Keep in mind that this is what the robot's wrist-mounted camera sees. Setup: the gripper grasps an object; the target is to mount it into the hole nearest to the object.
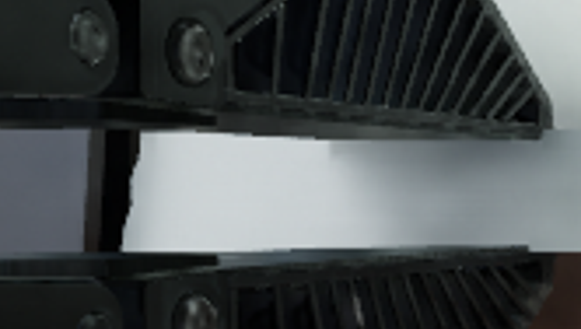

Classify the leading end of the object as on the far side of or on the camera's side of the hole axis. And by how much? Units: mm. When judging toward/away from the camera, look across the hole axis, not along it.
0 mm
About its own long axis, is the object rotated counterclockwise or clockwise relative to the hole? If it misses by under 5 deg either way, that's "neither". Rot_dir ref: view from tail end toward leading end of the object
neither
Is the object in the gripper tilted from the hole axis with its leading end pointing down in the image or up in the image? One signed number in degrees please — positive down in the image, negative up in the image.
-4.1
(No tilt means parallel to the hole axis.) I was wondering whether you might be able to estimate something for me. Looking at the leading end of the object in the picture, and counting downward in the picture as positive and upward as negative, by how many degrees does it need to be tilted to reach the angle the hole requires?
+4.1°
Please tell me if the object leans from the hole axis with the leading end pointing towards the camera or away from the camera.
Away
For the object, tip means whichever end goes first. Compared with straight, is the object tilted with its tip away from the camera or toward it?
It's tilted with its tip away from the camera.
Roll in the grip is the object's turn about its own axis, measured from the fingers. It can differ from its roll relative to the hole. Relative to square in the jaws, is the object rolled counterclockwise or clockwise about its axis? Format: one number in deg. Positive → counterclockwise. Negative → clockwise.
-14.4
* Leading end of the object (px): (132, 192)
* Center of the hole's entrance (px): (115, 192)
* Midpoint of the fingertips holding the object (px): (449, 194)
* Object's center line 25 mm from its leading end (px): (338, 192)
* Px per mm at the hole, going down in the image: 8.8
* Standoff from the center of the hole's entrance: 2 mm
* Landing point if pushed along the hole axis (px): (115, 194)
